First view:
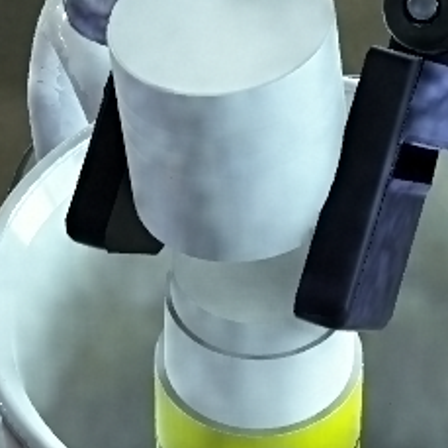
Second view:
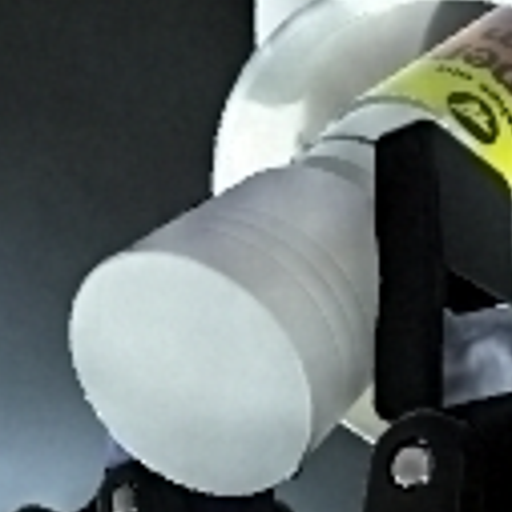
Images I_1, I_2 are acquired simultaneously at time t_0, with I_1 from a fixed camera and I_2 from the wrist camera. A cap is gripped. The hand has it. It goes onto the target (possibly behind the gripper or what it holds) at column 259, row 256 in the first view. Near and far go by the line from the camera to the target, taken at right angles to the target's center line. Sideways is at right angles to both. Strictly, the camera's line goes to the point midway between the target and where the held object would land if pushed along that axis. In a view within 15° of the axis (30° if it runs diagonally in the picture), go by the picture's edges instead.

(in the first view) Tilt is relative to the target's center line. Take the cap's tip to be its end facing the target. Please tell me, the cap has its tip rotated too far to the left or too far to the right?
Too far to the right.
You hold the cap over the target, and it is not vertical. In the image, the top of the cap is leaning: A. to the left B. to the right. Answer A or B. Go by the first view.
A
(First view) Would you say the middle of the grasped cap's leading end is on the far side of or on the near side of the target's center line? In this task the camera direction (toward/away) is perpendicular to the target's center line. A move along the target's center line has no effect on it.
Far side
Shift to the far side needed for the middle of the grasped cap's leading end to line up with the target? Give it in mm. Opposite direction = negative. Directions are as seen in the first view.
-2.0
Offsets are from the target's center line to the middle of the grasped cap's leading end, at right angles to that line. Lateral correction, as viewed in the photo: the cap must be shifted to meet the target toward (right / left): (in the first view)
Right
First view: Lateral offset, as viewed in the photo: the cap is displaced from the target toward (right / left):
Left
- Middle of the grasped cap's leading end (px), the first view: (243, 184)
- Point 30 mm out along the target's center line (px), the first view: (261, 98)
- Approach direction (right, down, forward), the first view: [-0.04, 0.78, 0.63]
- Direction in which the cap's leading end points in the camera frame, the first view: [0.07, 0.79, 0.61]
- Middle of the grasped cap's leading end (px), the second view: (309, 275)
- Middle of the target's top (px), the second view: (335, 237)
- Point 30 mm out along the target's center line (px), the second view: (208, 339)
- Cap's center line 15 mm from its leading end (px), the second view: (251, 323)
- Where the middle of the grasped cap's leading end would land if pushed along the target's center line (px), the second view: (354, 237)
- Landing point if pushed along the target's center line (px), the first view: (243, 245)
